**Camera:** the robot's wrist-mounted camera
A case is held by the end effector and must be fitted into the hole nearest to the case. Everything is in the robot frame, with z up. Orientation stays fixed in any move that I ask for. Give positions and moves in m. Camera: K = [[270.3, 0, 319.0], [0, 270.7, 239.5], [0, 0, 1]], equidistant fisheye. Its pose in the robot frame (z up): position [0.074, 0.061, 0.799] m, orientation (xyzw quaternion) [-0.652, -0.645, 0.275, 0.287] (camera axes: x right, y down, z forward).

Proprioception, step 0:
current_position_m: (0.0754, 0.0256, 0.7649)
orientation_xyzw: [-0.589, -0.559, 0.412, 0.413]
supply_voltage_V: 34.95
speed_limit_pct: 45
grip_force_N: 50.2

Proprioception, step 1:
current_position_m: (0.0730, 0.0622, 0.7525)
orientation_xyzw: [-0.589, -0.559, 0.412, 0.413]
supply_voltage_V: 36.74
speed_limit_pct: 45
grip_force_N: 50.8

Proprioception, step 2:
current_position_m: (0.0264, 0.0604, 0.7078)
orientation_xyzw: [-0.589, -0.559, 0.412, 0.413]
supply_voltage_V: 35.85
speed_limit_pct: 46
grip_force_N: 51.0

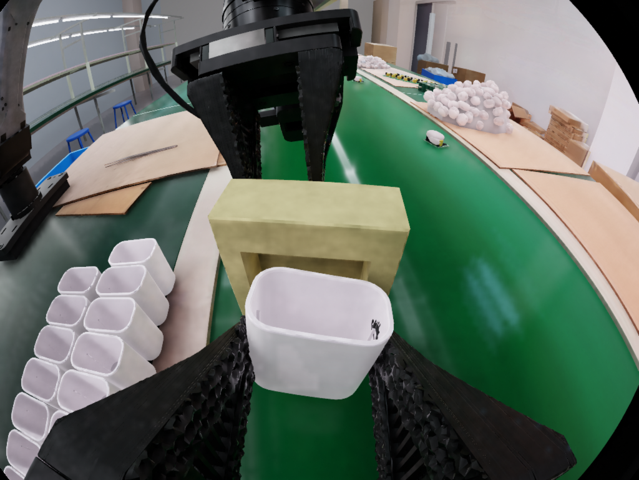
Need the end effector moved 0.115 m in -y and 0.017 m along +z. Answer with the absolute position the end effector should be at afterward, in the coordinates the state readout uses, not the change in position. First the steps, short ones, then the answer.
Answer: Now at (0.0264, 0.0604, 0.7078)
Move by (0.0000, -0.1150, 0.0170)
x: 0.0264 + 0.0000 = 0.0264
y: 0.0604 - 0.1150 = -0.0546
z: 0.7078 + 0.0170 = 0.7248
So: (0.0264, -0.0546, 0.7248)
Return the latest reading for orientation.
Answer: [-0.589, -0.559, 0.412, 0.413]
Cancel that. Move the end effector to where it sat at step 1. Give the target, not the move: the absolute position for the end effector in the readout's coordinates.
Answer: (0.0730, 0.0622, 0.7525)
